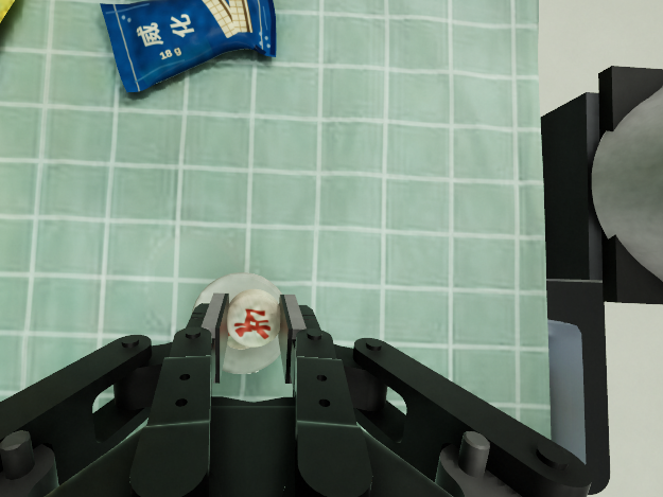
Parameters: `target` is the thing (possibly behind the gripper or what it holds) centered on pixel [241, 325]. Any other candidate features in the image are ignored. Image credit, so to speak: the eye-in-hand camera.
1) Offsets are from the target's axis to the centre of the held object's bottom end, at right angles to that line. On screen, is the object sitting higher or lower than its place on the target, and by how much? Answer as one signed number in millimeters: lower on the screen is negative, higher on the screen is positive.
+8 mm
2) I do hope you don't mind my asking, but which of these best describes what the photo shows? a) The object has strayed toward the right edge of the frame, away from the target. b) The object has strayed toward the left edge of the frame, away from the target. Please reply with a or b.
a
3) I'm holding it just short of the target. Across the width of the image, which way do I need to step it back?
To the left.
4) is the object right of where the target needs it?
yes
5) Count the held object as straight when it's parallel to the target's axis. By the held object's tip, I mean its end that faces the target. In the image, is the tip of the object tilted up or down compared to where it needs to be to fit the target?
up
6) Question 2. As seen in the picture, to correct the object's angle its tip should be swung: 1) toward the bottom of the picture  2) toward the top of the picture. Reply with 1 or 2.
1
